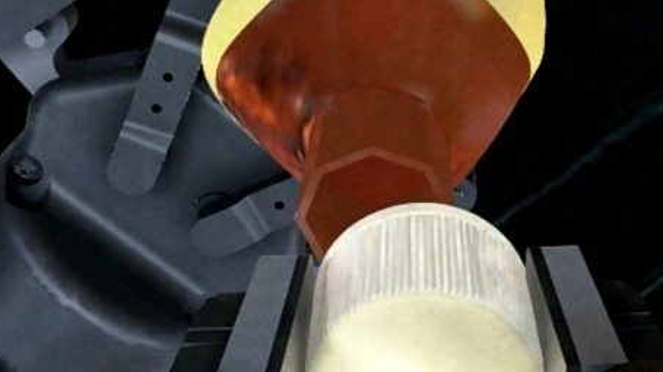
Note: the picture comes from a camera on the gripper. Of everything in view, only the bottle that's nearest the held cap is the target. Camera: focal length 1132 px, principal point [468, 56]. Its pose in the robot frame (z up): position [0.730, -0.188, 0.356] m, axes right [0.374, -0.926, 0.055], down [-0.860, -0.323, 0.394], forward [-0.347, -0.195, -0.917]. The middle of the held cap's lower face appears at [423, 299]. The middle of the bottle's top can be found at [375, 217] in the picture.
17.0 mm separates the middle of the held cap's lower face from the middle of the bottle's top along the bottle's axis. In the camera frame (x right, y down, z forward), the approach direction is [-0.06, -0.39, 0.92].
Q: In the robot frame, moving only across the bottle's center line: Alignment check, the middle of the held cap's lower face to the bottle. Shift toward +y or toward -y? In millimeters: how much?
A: +y, 7.9 mm
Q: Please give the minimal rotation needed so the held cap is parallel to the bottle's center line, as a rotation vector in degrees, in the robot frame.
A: [3, -6, 0]
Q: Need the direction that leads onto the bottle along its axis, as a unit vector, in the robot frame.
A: [0.00, 0.00, -1.00]
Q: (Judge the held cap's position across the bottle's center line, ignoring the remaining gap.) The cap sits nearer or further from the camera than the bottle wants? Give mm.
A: Further, 3.3 mm.
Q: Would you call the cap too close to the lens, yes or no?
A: No
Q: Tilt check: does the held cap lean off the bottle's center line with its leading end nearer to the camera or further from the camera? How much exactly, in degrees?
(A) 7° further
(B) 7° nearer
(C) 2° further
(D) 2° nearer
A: A
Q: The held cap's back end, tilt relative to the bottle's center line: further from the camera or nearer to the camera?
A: Nearer
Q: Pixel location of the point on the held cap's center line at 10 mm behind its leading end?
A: [424, 335]
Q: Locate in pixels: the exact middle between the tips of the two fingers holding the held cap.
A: [422, 338]
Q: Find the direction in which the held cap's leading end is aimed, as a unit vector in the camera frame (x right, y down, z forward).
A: [-0.05, -0.28, 0.96]
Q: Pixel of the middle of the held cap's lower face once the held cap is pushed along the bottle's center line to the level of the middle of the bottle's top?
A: [421, 235]
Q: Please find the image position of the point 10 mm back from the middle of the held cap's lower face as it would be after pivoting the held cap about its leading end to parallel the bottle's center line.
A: [425, 343]
